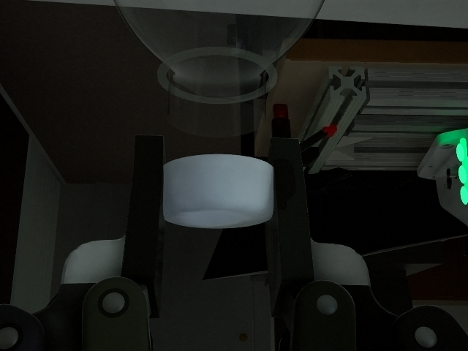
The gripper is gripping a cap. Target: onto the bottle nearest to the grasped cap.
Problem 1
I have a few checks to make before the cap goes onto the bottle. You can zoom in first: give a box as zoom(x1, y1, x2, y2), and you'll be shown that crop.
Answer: zoom(110, 60, 300, 250)
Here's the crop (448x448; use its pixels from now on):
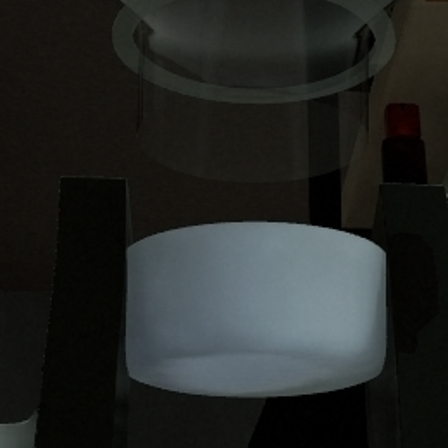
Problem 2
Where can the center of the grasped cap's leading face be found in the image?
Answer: (254, 263)
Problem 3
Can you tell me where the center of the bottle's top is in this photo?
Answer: (253, 141)
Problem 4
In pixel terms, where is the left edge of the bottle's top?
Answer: (135, 139)
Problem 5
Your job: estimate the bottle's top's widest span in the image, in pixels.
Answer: 233 px
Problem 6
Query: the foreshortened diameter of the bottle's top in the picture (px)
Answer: 90 px
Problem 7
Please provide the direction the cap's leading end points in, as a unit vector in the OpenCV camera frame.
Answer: [-0.01, -0.96, 0.28]
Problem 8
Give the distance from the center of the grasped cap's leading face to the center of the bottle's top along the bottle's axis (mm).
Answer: 8.5 mm
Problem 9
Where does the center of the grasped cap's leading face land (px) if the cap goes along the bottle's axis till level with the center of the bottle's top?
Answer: (254, 186)
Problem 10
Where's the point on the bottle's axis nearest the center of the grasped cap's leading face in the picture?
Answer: (252, 225)
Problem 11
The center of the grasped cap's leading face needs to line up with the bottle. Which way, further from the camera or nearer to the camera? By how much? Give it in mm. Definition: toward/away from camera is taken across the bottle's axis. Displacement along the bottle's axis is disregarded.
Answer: Nearer, 12.3 mm
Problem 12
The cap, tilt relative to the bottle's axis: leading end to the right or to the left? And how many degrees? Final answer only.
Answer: Left, 1 degree
